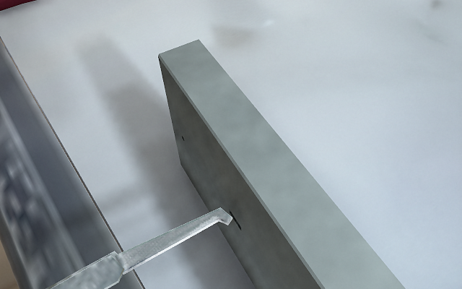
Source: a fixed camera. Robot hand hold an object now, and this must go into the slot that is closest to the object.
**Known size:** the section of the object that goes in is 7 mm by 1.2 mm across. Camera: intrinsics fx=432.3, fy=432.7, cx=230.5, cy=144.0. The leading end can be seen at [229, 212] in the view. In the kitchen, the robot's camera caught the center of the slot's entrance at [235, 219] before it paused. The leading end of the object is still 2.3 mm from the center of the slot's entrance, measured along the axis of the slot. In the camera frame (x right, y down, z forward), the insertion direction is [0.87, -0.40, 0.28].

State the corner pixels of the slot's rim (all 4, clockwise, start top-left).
[228, 208], [241, 227], [241, 231], [229, 212]
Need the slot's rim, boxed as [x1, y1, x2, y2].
[228, 208, 241, 231]
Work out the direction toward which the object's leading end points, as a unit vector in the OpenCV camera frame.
[0.86, -0.43, 0.28]
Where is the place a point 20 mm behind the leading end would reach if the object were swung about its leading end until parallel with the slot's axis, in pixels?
[171, 242]
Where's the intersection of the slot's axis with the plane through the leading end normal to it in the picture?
[229, 222]
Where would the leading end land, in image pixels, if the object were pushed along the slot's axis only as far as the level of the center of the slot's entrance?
[235, 209]
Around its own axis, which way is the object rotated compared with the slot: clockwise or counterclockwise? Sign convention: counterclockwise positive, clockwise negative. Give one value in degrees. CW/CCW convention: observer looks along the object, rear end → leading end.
0
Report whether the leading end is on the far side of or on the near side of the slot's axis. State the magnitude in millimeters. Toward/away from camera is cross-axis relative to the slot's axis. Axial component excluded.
7 mm to the near side
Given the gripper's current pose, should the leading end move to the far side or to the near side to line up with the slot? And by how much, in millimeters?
7 mm to the far side
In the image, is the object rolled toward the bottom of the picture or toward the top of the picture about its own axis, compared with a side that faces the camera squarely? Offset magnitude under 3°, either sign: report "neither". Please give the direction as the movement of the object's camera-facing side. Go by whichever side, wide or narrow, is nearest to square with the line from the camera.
Up
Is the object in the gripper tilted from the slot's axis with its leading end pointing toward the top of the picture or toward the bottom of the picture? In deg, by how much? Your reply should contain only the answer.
2° up
